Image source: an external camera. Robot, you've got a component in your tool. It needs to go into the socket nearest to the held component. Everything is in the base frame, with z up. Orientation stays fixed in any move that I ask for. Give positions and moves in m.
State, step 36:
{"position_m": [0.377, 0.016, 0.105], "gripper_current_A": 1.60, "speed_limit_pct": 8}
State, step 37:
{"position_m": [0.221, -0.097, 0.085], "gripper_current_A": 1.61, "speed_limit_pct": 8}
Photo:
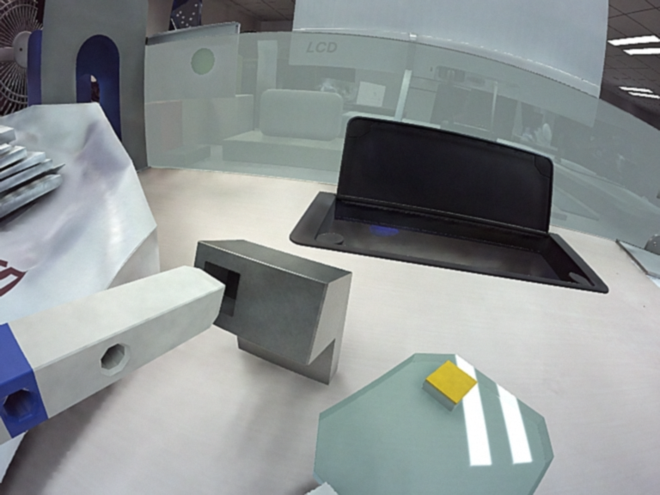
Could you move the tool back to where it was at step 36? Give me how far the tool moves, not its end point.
[0.156, 0.113, 0.020]

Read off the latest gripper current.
1.61 A
